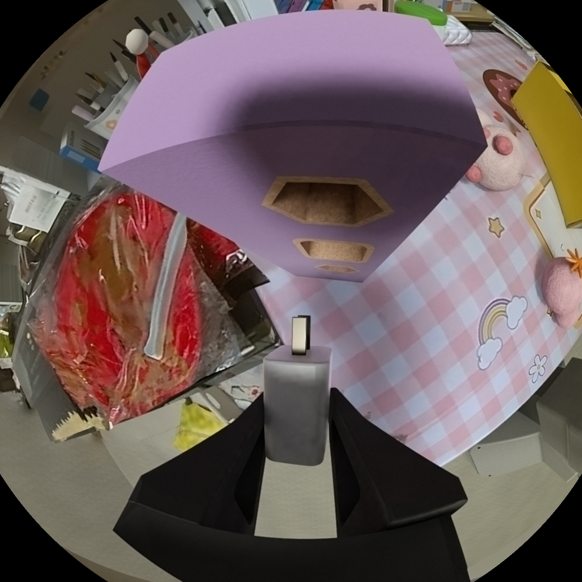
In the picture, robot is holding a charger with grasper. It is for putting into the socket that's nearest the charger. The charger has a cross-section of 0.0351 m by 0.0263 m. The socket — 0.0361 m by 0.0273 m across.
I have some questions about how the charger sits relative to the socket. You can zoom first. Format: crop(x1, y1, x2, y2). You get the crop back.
crop(80, 160, 410, 490)
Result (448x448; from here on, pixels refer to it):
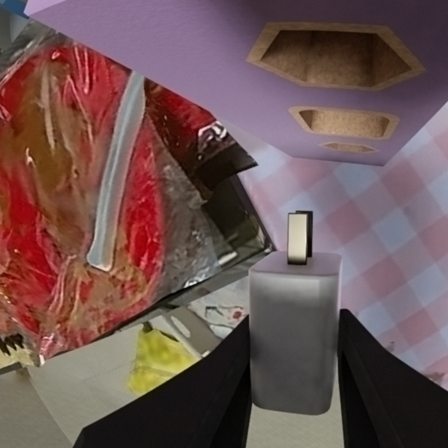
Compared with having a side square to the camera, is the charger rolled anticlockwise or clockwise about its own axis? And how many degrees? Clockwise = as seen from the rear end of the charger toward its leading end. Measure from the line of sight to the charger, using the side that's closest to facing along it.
9 deg anticlockwise
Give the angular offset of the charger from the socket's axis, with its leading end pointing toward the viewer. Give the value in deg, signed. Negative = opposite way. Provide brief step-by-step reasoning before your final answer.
If it were straight, the charger would be seen about 94° from end-on
It's seen about 93° from end-on
Its rear end leans 94 - 93 = 1° toward the viewer, so its leading end points away from the viewer
Answer: -1
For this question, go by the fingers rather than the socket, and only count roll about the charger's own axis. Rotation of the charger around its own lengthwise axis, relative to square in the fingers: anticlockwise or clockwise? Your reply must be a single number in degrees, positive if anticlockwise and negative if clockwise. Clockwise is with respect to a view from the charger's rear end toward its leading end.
9
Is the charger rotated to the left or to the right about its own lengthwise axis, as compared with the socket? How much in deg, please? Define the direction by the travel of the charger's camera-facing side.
0 deg
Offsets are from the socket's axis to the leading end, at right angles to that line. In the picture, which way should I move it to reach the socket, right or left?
right
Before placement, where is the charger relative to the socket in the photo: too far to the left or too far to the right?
It's too far to the left.
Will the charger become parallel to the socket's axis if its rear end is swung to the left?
Yes
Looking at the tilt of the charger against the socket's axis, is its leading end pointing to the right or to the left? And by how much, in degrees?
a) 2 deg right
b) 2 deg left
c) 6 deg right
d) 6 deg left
d
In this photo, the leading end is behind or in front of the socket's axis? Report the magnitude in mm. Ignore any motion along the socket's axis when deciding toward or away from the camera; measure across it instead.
3.7 mm in front
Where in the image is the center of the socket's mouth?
(345,125)
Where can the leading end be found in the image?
(301,211)
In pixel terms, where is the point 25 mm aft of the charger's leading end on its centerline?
(299,287)
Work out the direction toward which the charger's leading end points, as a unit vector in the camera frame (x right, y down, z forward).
[0.01, -1.00, 0.05]
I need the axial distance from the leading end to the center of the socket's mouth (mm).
29.8
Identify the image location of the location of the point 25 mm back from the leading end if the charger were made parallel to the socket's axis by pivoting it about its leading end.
(292,286)
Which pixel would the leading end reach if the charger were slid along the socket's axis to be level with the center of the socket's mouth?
(311,119)
